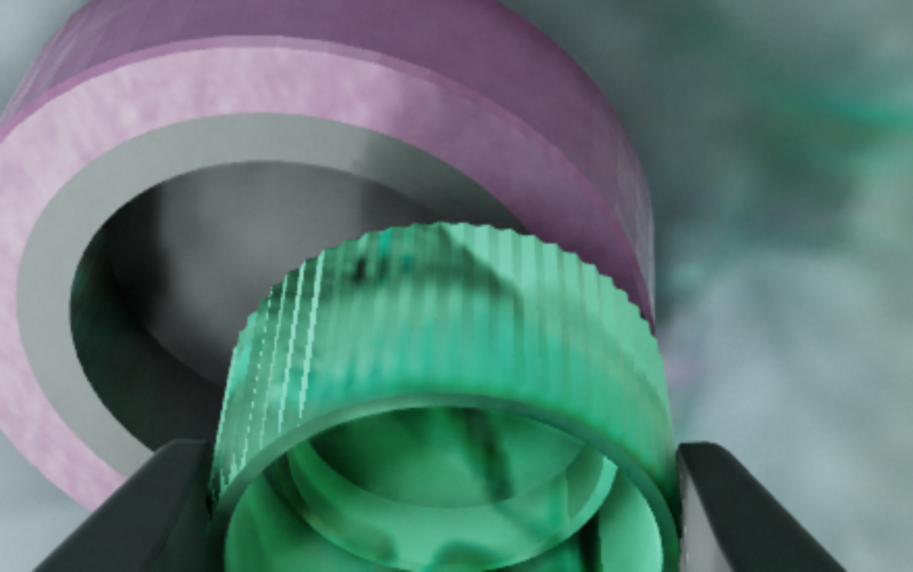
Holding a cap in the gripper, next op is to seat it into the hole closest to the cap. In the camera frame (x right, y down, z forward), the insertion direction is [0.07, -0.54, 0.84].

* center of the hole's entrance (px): (294, 345)
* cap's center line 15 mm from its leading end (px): (444, 544)
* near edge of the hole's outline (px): (325, 166)
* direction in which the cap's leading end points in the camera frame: [-0.01, -0.53, 0.85]
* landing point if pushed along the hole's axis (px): (451, 359)
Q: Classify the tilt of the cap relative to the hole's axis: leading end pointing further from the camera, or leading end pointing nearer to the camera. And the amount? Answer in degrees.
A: further, 1°
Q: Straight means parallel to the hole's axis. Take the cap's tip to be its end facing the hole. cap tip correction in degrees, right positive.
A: 5
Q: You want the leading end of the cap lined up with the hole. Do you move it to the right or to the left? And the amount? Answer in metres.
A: left, 0.012 m
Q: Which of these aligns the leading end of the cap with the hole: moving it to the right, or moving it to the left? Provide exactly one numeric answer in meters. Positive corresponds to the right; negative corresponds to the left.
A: -0.012
